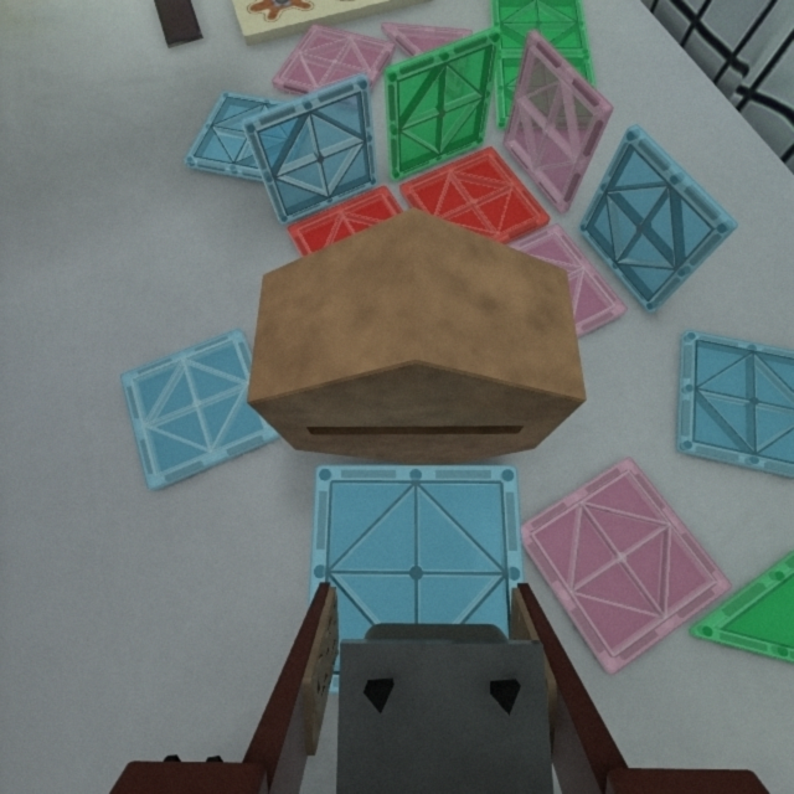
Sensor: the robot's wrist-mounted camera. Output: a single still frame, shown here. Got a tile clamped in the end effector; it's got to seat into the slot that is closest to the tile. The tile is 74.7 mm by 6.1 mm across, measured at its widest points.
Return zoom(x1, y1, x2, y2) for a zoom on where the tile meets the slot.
zoom(140, 260, 570, 690)
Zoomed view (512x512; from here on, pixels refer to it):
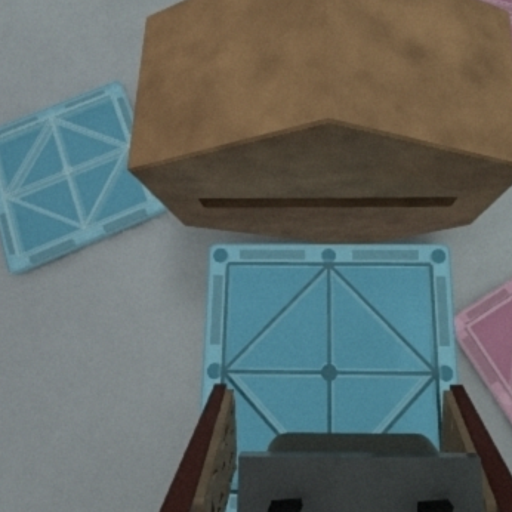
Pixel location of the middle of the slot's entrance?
(326, 202)
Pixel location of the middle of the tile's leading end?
(328, 244)
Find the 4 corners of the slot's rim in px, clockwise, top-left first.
(197, 198), (458, 197), (450, 206), (204, 208)
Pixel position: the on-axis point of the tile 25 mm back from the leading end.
(329, 327)
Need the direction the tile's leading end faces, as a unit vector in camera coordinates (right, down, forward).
[0.01, -0.96, 0.27]
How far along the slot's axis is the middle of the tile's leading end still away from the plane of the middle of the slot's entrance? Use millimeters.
12.3 mm
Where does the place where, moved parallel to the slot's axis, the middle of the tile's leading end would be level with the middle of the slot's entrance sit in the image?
(328, 207)
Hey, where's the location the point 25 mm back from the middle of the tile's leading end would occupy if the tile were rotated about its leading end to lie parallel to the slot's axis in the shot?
(329, 327)
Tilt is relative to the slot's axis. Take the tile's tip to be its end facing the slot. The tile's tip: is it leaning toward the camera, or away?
toward
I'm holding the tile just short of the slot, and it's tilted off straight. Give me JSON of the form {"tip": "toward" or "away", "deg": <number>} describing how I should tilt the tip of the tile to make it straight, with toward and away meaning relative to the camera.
{"tip": "away", "deg": 4.8}
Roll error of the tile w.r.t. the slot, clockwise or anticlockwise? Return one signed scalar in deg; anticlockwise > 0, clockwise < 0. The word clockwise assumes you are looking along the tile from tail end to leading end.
-0.1
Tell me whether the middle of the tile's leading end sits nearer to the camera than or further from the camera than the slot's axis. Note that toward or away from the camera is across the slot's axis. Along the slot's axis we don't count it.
Further
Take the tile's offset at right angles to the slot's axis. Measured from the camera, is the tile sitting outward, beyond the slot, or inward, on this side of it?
Outward
